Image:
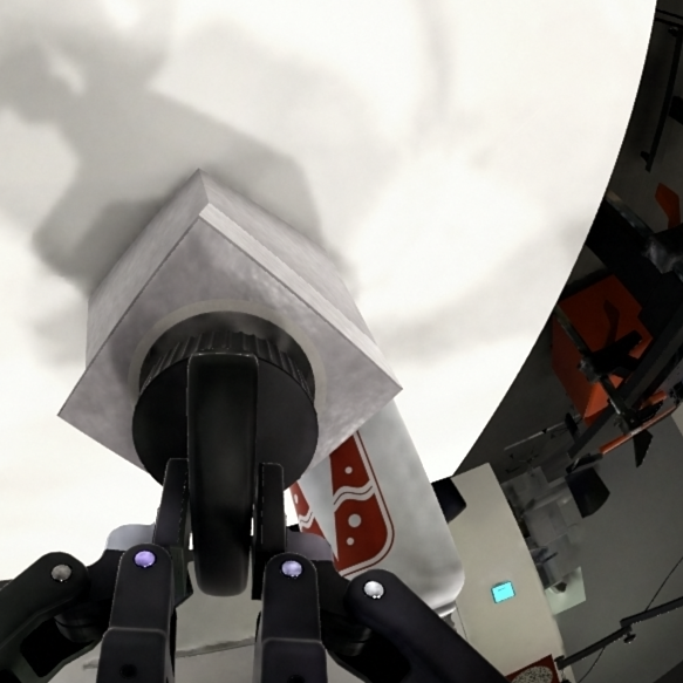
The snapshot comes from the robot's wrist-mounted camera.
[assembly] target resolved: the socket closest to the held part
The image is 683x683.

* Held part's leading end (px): (226, 408)
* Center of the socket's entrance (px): (226, 395)
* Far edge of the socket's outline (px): (221, 463)
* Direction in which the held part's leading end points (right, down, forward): [-0.02, -0.48, 0.88]
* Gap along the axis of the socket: 2.5 mm
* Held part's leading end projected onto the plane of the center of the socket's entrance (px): (226, 405)
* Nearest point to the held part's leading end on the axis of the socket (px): (226, 398)
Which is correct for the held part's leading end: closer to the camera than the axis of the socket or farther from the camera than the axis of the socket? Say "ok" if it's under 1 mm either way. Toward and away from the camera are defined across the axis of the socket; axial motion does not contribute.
Farther
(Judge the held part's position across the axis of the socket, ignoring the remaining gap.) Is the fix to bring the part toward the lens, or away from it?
Toward the lens, 5.0 mm.
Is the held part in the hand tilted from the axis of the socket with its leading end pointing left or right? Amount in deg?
1 degree left
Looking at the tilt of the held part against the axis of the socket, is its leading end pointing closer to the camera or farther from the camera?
Farther
